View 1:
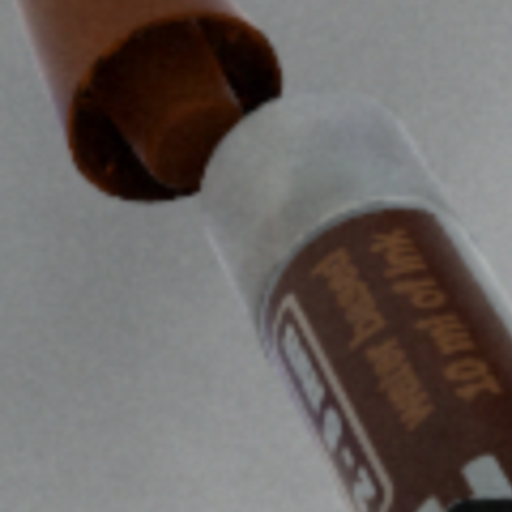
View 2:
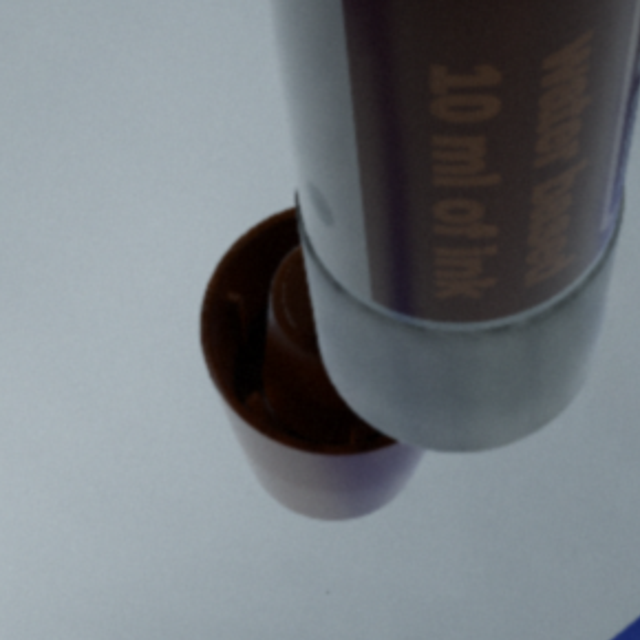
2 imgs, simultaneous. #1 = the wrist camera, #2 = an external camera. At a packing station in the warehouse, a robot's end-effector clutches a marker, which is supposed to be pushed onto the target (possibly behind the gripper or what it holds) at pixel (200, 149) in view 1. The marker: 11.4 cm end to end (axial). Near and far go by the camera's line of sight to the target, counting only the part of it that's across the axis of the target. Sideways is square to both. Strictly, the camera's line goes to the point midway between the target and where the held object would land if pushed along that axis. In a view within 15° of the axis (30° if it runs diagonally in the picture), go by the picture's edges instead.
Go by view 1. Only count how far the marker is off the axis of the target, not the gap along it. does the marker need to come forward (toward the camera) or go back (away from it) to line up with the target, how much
forward, 6.2 mm
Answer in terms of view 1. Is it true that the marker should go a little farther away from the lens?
No
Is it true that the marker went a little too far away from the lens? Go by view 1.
Yes
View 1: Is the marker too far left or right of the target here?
right
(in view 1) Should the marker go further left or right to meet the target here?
left
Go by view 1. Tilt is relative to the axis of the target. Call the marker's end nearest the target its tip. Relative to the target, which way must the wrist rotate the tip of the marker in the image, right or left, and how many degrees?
Left, 2 degrees
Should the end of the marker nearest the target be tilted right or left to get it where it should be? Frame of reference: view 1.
left
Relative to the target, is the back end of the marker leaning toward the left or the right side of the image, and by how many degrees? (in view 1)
Toward the left side, 2 degrees
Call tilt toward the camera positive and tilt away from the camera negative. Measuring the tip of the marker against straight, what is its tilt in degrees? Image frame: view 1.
-6°
